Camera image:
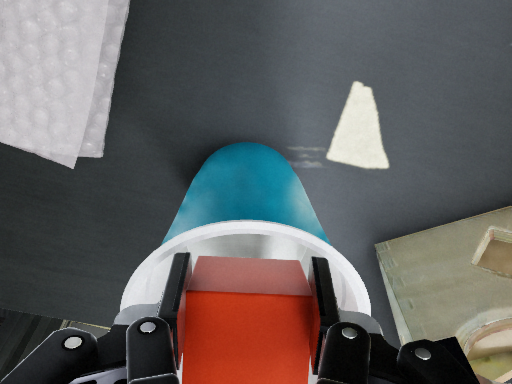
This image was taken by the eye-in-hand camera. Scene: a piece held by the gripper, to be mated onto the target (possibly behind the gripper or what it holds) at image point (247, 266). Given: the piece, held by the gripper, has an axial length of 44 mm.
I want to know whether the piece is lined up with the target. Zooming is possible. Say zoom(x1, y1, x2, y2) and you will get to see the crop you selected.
zoom(130, 194, 320, 384)
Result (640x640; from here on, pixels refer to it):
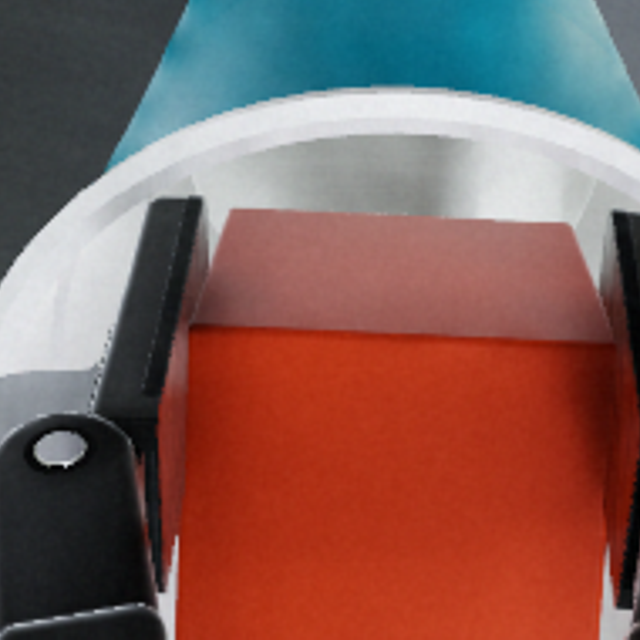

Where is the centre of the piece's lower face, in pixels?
(392, 377)

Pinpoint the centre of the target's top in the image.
(394, 242)

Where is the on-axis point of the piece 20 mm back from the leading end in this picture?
(392, 443)

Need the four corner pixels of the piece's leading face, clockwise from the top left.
(228, 204), (573, 221), (551, 544), (216, 530)

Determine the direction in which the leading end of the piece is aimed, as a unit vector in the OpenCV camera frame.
[-0.02, -0.14, 0.99]

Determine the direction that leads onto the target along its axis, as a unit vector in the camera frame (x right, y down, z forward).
[-0.02, -0.48, 0.88]

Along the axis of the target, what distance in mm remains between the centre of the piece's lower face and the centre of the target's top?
26 mm

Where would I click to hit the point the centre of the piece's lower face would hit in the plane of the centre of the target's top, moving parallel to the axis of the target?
(393, 251)

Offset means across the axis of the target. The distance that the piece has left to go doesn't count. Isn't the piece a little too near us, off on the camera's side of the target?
No

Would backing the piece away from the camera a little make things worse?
Yes

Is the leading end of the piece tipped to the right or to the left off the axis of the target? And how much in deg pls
0°

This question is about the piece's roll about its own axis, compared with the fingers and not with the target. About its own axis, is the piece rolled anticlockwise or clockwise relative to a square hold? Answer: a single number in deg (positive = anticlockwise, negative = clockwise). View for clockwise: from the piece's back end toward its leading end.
0

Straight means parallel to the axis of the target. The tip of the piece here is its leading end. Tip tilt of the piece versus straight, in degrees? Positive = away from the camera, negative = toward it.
+20°

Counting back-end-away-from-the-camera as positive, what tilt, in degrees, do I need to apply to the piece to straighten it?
20 degrees
